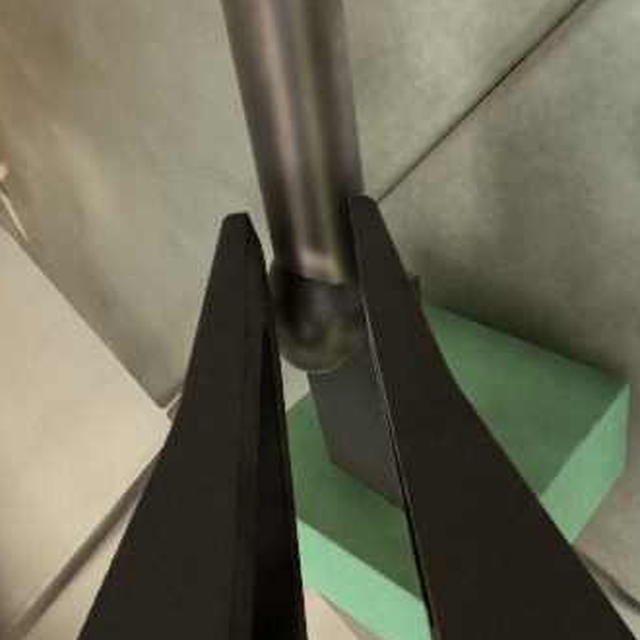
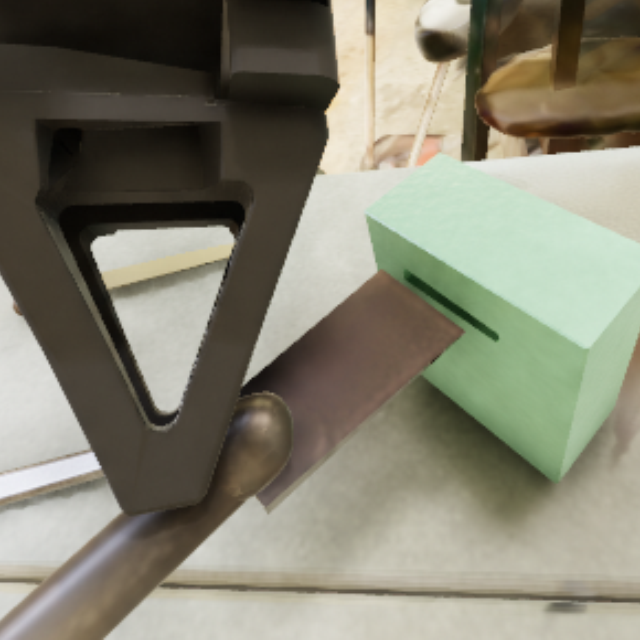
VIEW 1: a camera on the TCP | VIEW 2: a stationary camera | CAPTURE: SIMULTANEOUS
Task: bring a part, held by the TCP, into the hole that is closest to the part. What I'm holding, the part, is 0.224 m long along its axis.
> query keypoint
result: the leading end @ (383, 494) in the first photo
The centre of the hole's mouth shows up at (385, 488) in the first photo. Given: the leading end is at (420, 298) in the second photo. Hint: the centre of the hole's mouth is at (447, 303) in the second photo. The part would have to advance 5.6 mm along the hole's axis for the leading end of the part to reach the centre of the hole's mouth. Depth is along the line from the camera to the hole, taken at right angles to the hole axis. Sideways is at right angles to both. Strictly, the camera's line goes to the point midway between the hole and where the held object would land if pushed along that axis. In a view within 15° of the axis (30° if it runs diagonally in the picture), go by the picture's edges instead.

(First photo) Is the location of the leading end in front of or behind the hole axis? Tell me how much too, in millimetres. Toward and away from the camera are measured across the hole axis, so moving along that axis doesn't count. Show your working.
The first photo: leading end at (383, 494), hole at (385, 488)
The second photo: leading end at (420, 298), hole at (447, 303)
Let g be the gap along the axis, d the offset away from the first photo's camera, and s the offset to the right in the first photo
s ≈ -0.7 mm
In the first photo it looks -1.0 mm out along the axis: 0.63 g + 0.77 d = -1.0
In the second photo it looks 4.3 mm out along the axis: 0.9 g + 0.07 d + 0.42 s = 4.3
Solving: g = 5.6 mm, d = -5.8 mm
So: In front, 5.8 mm

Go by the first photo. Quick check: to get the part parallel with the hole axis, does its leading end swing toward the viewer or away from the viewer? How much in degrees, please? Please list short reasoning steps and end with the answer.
If it were straight, the part would be seen about 39° from end-on
It's seen about 40° from end-on
Its tail end leans 40 - 39 = 1° away from the viewer, so its leading end points toward the viewer
So: Away, 1 deg
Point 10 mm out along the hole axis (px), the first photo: (377, 459)
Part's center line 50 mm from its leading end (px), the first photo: (351, 308)
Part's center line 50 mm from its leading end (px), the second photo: (270, 437)
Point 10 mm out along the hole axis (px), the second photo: (422, 327)
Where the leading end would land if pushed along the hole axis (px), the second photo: (434, 285)
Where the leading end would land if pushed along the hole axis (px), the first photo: (387, 510)

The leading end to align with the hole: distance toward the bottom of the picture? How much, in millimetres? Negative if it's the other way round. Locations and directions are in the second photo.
+5.7

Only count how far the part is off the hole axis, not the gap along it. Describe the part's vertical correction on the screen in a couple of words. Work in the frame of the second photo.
Move it down
